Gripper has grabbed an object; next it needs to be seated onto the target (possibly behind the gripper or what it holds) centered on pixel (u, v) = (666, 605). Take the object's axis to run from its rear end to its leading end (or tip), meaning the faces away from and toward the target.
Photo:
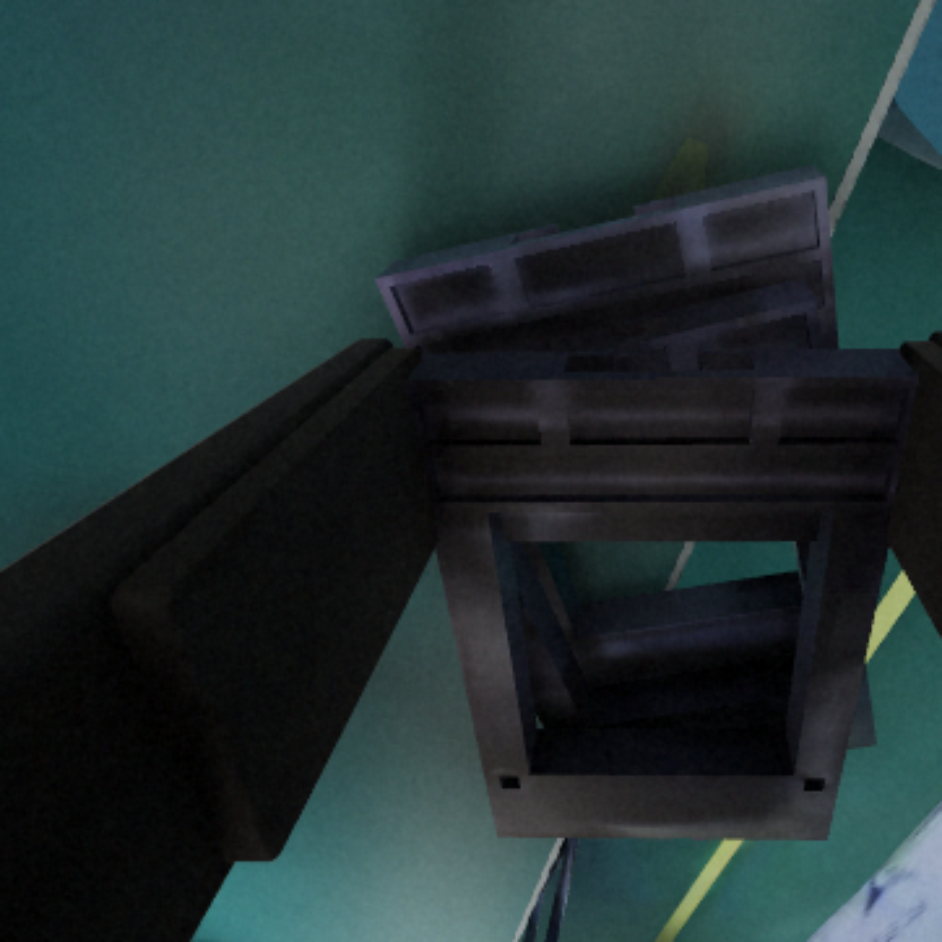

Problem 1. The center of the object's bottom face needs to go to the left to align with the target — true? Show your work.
Leading end at (660, 617), target at (666, 605)
Gap along the axis ≈ 1.9 mm
Pushed straight on, it lands at (660, 607)
Its miss has a component of 6.6 px to the left
Scale that way ≈ 7.07 px/mm
Offset = 6.6 / 7.07 = 0.9 mm
=> no

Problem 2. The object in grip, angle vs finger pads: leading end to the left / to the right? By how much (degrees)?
0°

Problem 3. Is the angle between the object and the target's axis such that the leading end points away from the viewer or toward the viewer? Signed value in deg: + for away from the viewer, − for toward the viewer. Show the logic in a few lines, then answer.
If it were straight, the object would be seen about 47° from end-on
It's seen about 45° from end-on
Its rear end leans 47 - 45 = 2° toward the viewer, so its leading end points away from the viewer
=> 2

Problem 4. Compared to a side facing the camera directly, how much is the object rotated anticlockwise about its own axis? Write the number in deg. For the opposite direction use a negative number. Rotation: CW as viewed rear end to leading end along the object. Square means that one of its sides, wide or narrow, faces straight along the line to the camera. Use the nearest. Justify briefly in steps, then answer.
Across its leading end, its midline runs from (473, 617) to (849, 617)
Square to the camera, that would run from (473, 618) to (849, 617)
So it's rolled about 0°
=> 0

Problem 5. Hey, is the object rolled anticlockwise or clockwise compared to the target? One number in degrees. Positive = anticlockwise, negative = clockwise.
-14

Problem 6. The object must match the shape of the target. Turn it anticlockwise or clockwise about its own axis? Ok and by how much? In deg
anticlockwise, 14°
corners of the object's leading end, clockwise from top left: (422, 352), (899, 347), (817, 793), (506, 791)
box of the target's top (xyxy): [365, 296, 878, 789]
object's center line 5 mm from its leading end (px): (660, 645)
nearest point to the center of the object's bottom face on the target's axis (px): (666, 615)
